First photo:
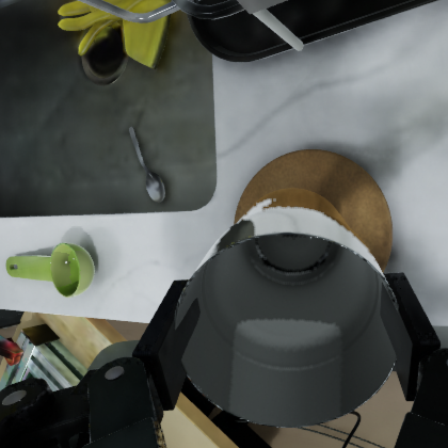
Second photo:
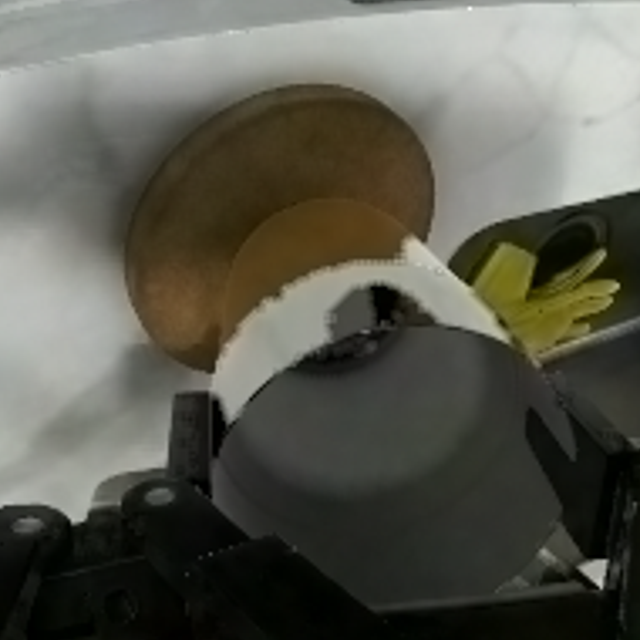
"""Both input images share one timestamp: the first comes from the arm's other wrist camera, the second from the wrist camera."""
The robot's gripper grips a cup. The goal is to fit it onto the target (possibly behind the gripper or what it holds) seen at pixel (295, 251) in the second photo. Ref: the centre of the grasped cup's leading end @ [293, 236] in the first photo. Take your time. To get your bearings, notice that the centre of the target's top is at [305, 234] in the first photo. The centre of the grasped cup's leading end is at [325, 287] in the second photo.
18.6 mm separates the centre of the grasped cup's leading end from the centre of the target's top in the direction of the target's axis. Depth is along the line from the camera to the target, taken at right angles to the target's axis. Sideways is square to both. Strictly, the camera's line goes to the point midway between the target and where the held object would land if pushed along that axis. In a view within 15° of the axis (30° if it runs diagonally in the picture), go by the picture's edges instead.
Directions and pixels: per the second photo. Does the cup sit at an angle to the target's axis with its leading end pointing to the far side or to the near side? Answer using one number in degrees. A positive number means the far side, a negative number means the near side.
25
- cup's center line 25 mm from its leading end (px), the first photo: [292, 252]
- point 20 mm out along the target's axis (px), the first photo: [292, 235]
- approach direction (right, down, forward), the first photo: [0.35, -0.08, 0.93]
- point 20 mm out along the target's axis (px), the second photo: [326, 291]
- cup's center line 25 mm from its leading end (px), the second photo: [338, 324]
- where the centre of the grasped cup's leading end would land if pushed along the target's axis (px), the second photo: [296, 250]
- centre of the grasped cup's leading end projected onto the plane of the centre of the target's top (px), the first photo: [304, 235]
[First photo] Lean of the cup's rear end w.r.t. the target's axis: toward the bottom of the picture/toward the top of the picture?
down
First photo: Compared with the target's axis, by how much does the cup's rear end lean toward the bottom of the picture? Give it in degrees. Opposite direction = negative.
18
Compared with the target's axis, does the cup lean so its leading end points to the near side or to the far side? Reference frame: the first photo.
far side
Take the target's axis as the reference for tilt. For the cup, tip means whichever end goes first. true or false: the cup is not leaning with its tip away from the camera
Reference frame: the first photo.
false
